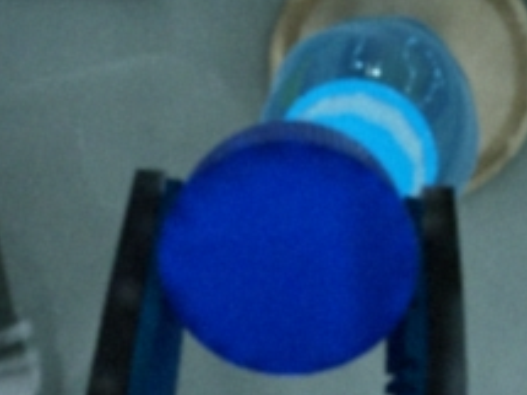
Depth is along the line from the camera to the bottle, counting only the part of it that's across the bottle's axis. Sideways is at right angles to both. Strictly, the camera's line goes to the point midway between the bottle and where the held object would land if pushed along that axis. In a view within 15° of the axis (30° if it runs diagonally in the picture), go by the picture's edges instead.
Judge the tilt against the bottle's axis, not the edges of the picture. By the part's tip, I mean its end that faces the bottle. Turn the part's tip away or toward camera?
toward

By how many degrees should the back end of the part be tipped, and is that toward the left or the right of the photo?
11°, toward the left.

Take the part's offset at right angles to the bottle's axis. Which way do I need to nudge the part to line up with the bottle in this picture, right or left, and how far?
Right, 4.9 mm

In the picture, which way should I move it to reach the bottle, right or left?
right

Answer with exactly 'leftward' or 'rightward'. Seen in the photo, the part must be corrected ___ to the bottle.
rightward

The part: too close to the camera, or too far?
Too far
